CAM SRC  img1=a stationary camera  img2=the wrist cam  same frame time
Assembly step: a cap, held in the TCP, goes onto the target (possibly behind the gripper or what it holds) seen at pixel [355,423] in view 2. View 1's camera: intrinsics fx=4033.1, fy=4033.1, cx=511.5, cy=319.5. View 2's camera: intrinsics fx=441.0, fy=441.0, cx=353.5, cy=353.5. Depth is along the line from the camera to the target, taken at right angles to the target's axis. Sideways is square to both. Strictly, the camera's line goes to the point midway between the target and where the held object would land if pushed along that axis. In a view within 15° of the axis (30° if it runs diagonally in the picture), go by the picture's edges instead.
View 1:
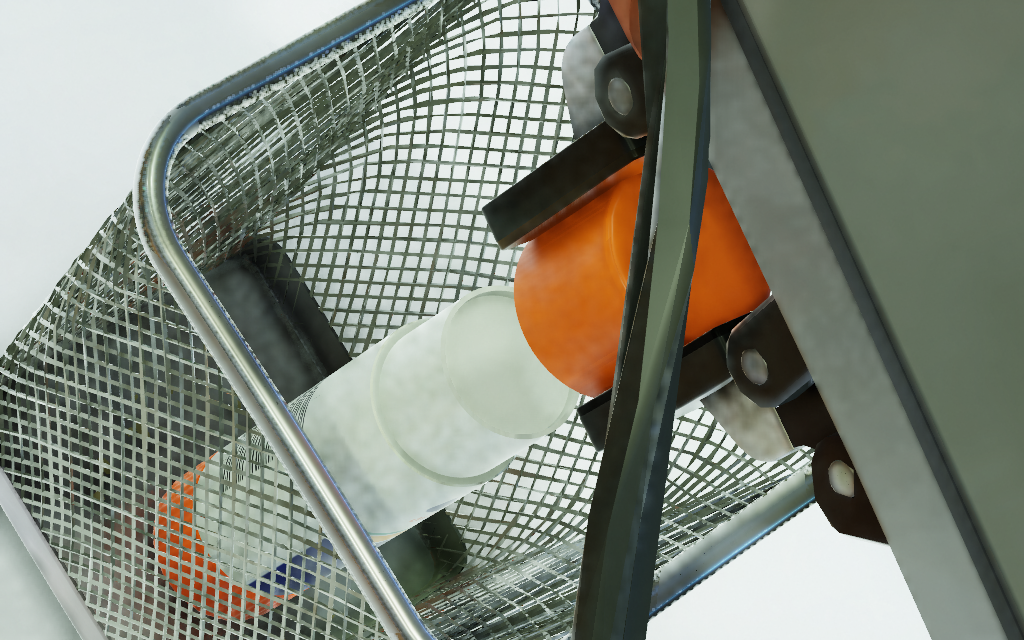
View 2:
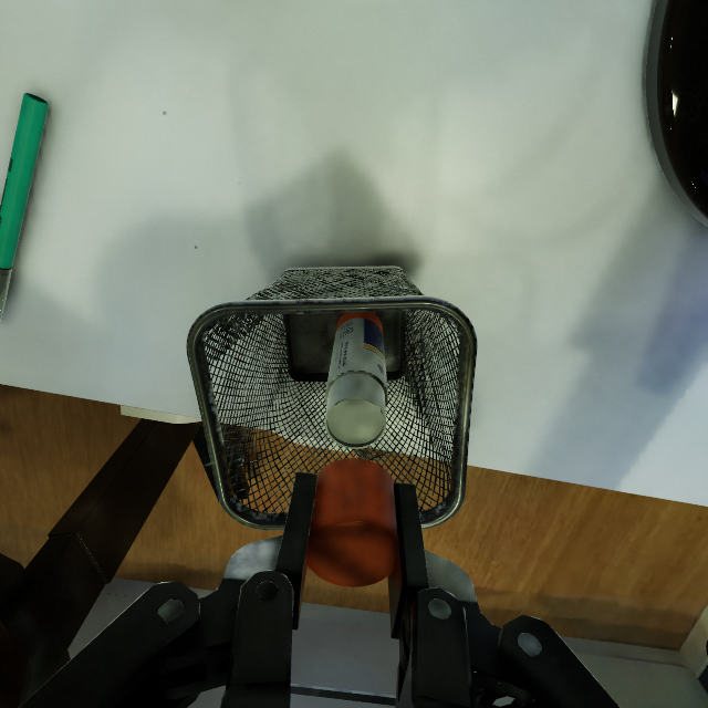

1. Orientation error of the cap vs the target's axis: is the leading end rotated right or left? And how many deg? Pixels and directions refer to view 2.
0°
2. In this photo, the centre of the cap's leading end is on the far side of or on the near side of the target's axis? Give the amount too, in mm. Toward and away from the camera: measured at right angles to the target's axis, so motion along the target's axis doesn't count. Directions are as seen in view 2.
Far side, 5 mm
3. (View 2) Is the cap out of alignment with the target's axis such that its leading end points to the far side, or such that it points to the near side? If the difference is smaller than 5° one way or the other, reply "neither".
neither
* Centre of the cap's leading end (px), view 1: x=597, y=308
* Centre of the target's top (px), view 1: x=511, y=361
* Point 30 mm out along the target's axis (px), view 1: x=616, y=295
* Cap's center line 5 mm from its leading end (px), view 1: x=615, y=297
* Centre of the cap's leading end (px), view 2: x=353, y=491
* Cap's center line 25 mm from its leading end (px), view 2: x=351, y=555
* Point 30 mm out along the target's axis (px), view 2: x=353, y=476
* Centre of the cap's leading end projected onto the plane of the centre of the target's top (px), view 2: x=356, y=434
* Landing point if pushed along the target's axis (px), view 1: x=488, y=377
